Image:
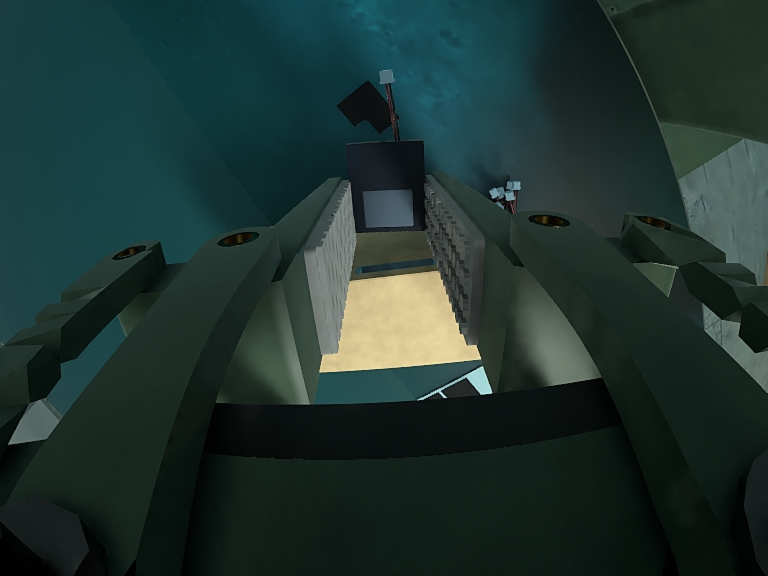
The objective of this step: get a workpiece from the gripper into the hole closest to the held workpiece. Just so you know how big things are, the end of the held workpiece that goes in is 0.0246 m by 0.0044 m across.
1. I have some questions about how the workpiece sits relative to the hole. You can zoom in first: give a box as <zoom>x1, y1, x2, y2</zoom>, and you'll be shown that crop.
<zoom>220, 0, 530, 310</zoom>
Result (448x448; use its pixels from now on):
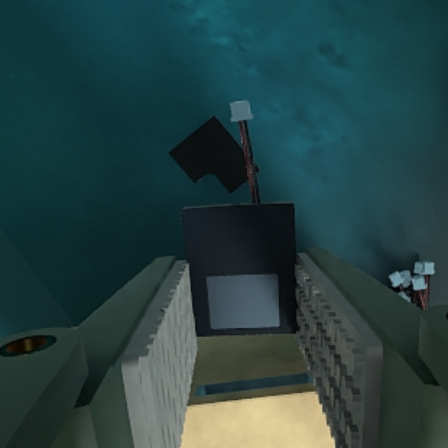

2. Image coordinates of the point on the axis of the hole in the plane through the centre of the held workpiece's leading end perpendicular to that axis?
(246, 335)

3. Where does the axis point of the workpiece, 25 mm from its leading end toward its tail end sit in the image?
(239, 228)

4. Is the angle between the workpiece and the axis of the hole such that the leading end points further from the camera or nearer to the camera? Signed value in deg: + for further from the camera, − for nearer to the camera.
3.6

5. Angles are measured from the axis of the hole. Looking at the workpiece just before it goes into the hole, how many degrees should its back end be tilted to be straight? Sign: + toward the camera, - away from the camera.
-3.6°

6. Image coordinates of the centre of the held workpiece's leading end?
(246, 331)

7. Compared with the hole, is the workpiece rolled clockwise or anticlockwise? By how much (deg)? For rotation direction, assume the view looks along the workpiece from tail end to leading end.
Anticlockwise, 0.3 deg

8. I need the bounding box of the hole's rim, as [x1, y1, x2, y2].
[200, 373, 308, 395]

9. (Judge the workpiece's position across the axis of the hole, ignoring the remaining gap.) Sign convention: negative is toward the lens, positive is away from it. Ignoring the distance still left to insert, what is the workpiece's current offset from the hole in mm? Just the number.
2.9

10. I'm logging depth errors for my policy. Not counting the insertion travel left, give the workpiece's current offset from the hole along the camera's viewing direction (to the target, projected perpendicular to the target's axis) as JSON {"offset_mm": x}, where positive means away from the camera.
{"offset_mm": 2.9}

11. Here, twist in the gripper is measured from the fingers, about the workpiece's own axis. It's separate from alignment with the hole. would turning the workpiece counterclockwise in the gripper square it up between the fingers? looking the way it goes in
yes

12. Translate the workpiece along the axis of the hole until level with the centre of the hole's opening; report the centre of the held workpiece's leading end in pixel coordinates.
(254, 379)

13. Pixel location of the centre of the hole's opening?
(254, 384)

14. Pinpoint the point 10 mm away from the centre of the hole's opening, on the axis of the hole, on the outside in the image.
(248, 345)
